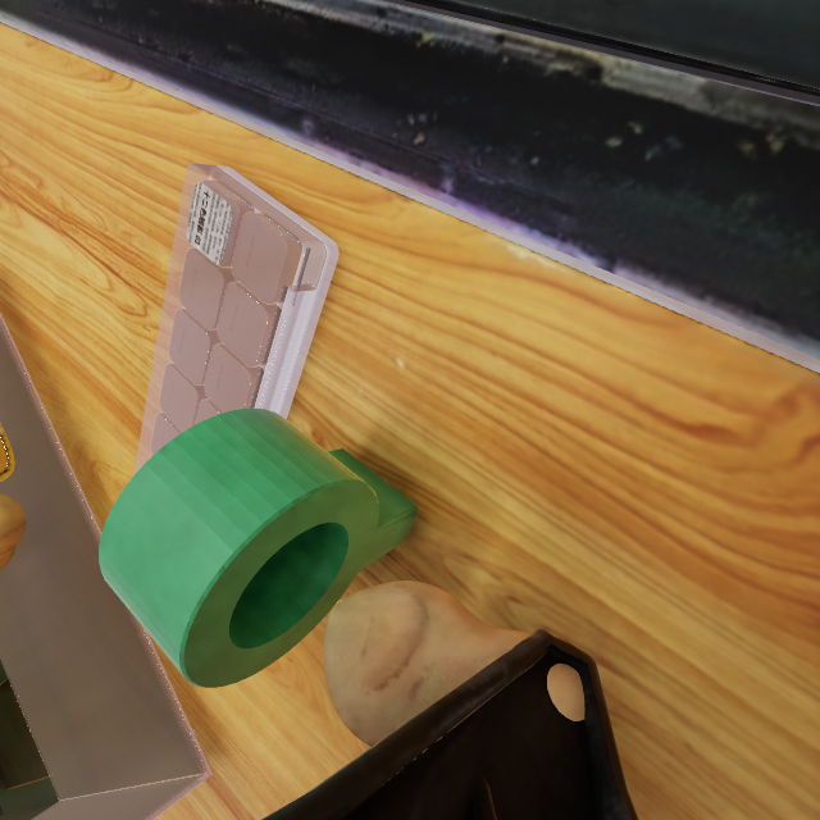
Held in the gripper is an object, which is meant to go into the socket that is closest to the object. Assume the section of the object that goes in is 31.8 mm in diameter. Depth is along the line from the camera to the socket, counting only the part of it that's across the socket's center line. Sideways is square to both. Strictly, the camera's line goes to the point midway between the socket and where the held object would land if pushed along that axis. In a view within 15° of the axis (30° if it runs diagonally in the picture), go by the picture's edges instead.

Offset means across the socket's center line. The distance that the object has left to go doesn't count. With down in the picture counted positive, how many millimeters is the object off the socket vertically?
-2 mm

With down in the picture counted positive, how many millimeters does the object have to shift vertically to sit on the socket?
2 mm

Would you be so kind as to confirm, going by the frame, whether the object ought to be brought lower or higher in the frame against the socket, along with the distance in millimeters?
Lower, 2 mm

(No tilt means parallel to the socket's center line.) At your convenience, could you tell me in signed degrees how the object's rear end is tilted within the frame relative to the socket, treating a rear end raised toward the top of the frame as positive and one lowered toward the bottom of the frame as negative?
+6°

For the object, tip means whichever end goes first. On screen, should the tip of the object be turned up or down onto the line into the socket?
up

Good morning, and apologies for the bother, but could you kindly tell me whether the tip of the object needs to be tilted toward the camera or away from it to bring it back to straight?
Away

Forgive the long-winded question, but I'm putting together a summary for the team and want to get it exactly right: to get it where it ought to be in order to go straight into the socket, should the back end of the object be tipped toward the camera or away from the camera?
Toward

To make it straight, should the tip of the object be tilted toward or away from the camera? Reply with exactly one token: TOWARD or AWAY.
AWAY
